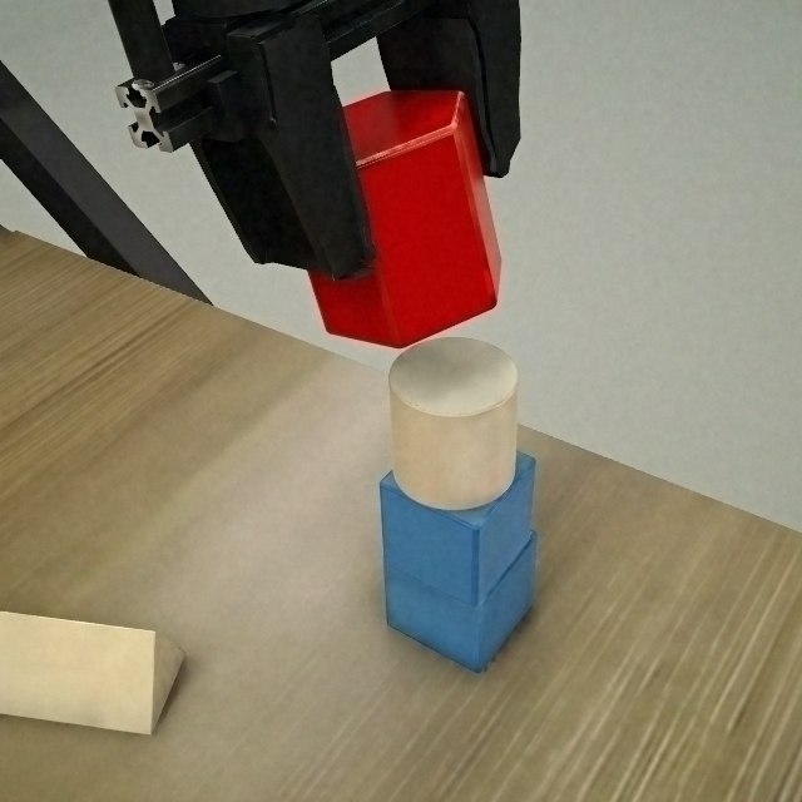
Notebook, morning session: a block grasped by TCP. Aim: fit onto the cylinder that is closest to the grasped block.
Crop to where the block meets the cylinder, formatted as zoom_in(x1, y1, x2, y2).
zoom_in(270, 80, 690, 500)
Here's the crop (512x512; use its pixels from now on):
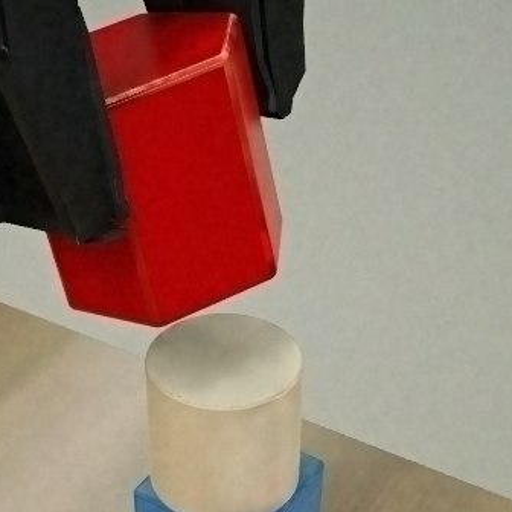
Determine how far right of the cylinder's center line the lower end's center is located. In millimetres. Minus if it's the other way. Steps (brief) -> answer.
Lower end at (177, 266), cylinder at (224, 357)
Gap along the axis ≈ 15.8 mm
Pushed straight on, it lands at (179, 337)
Its miss has a component of 44.5 px left
Scale that way ≈ 5.38 px/mm
Offset = 44.5 / 5.38 = 8.3 mm
Answer: -8.3
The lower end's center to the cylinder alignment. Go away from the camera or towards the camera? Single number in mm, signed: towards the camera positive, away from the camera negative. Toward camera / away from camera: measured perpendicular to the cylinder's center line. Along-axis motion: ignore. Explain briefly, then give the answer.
Lower end at (177, 266), cylinder at (224, 357)
Gap along the axis ≈ 15.8 mm
Pushed straight on, it lands at (179, 337)
Its miss has a component of 20.6 px away from the camera
Scale that way ≈ 3.25 px/mm
Offset = 20.6 / 3.25 = 6.3 mm
Answer: 6.3
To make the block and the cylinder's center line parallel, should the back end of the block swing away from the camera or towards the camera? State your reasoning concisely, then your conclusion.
If it were straight, the block would be seen about 57° from end-on
It's seen about 63° from end-on
Its back end leans 63 - 57 = 6° away from the camera, so its lower end points towards the camera
Answer: towards
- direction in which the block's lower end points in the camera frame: [0.23, 0.82, 0.52]
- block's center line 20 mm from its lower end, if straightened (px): (175, 167)
